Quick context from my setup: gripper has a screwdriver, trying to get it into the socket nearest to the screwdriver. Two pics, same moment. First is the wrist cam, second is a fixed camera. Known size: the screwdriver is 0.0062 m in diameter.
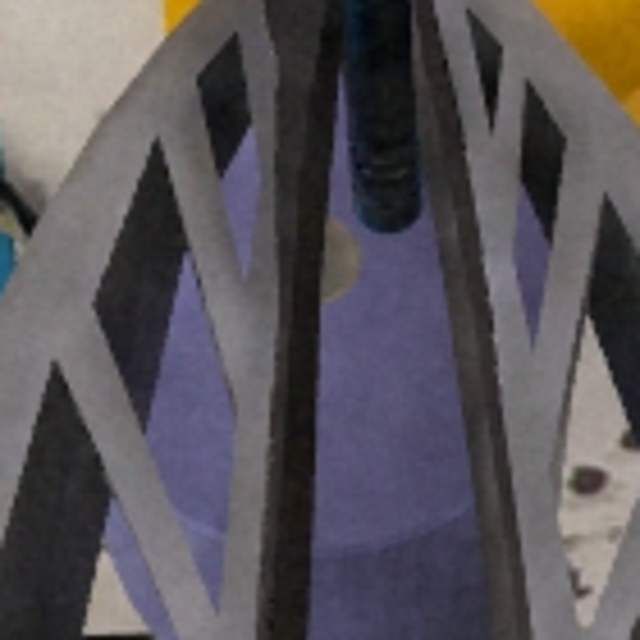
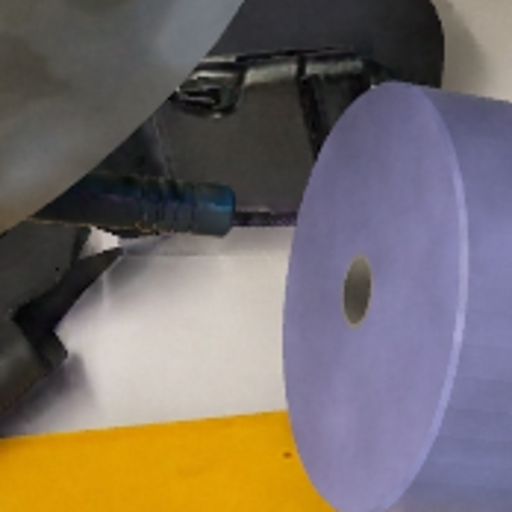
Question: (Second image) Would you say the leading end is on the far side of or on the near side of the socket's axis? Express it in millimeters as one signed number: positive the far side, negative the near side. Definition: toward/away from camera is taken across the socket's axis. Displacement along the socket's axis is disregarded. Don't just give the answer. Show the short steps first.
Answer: The second image: leading end at (229, 211), socket at (356, 290)
The first image: leading end at (387, 204), socket at (314, 259)
Let g be the gap along the axis, d the offset away from the second image's camera, and s the offset downward in the second image
s ≈ -7.0 mm
In the second image it looks 15.4 mm out along the axis: 0.92 g + 0.4 d + 0.01 s = 15.4
In the first image it looks 6.6 mm across the axis (right is positive): 0.87 d - 0.5 s = 6.6
Solving: g = 15.3 mm, d = 3.6 mm
Answer: 3.6
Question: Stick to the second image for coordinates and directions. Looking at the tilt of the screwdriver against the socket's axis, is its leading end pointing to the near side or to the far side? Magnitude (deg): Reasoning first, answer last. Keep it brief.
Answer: If it were straight, the screwdriver would be seen about 73° from end-on
It's seen about 74° from end-on
Its rear end leans 74 - 73 = 1° to the far side, so its leading end points to the near side
Answer: 1° to the near side
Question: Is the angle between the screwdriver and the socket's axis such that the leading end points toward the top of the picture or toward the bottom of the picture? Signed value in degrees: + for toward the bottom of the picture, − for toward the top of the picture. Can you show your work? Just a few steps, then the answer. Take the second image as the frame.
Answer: Leading end at (229, 211)
10 mm back along its center line: (144, 203)
If it were straight, that would be at (145, 199)
The difference has a component of 4.1 px toward the bottom of the picture
At about 8.88 px/mm, that's 4.1 / 8.88 = 0.5 mm
Its rear end leans asin(0.5 / 10) = 3° that way, so its leading end points toward the top of the picture
Answer: -3
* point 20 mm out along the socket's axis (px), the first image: (305, 133)
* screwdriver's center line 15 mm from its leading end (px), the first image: (381, 93)
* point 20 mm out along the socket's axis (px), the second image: (190, 269)
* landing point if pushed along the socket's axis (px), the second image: (351, 228)
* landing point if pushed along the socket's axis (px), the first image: (390, 298)
